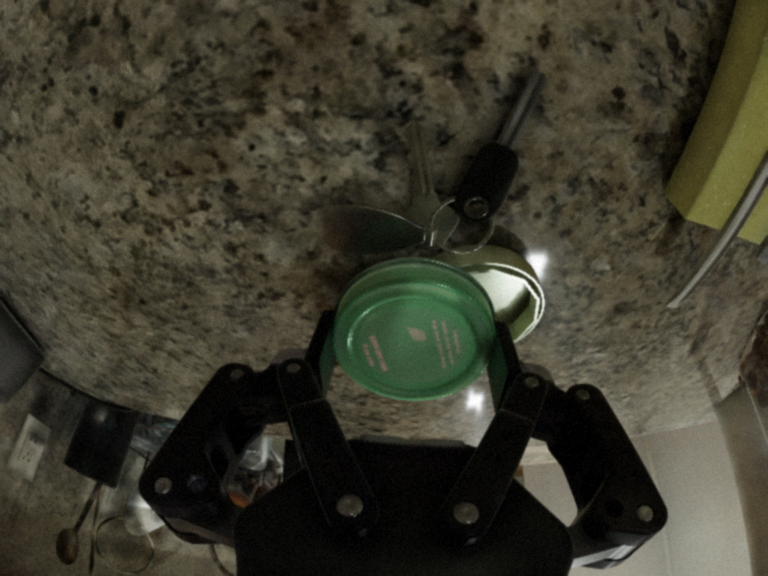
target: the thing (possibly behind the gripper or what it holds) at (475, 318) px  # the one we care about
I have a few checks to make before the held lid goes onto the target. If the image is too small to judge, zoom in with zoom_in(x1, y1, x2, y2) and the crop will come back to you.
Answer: zoom_in(250, 126, 700, 576)
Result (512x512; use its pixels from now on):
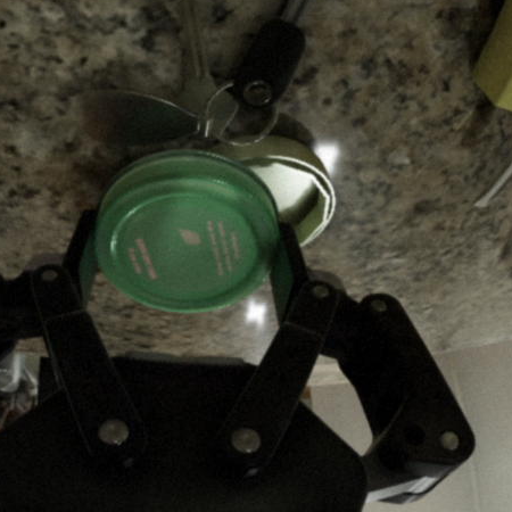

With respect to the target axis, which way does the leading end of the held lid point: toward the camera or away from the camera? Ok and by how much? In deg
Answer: 12° away

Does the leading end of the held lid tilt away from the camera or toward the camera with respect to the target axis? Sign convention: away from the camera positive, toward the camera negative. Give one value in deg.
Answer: 12

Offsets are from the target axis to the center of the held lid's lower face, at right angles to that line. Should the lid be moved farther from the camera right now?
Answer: Yes

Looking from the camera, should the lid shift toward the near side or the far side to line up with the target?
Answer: Far side
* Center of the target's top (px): (257, 218)
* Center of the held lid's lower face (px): (186, 229)
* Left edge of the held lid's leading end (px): (97, 235)
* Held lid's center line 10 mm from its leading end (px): (186, 247)
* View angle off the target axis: 52°
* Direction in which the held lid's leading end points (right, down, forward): [0.09, -0.56, 0.83]
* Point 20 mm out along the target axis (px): (262, 258)
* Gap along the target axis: 8.4 mm
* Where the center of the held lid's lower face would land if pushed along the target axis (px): (186, 213)
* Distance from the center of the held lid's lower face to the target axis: 29.5 mm
